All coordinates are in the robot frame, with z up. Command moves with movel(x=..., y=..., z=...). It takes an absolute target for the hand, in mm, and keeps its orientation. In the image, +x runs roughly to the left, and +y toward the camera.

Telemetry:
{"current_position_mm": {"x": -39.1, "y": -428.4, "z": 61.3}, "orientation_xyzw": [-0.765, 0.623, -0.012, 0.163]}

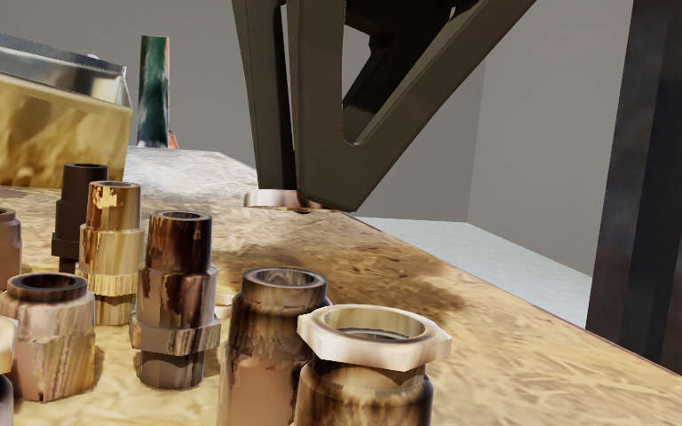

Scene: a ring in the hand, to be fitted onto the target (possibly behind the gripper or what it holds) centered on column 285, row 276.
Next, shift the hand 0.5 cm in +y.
movel(x=-39.1, y=-423.4, z=61.3)
